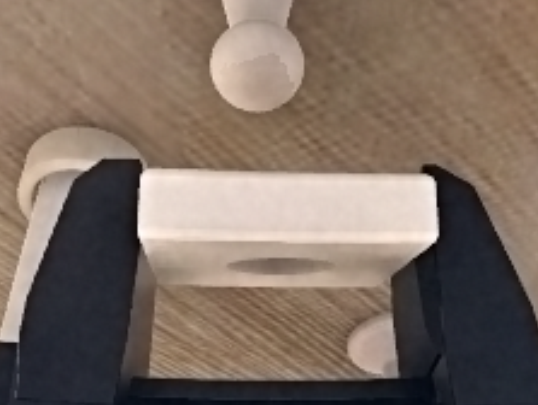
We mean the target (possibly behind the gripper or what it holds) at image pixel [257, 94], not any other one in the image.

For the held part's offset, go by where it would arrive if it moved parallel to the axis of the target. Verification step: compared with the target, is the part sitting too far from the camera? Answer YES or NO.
NO
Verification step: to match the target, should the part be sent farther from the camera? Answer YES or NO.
YES
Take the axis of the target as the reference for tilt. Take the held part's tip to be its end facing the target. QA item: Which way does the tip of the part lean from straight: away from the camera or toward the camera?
The tip leans 29° toward the camera.
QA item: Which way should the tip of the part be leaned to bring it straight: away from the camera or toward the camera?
The tip should be leaned 29° away from the camera.
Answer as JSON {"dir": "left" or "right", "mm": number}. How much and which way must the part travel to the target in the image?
{"dir": "left", "mm": 4}
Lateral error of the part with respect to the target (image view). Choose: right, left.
Right
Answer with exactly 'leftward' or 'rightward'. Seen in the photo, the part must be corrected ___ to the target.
leftward
